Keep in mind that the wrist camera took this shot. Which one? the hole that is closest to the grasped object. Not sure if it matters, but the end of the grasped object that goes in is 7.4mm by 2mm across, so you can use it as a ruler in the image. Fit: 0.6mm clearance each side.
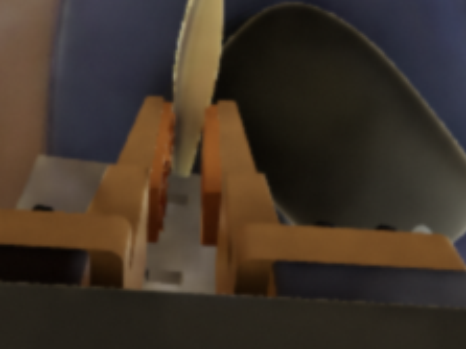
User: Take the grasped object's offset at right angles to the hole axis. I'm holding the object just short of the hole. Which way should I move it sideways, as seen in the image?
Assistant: Left.

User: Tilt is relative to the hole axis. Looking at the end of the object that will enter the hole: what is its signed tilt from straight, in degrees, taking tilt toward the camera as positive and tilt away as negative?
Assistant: 5.1°

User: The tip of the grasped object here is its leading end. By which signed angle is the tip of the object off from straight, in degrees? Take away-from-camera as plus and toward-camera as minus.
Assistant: -5.1°
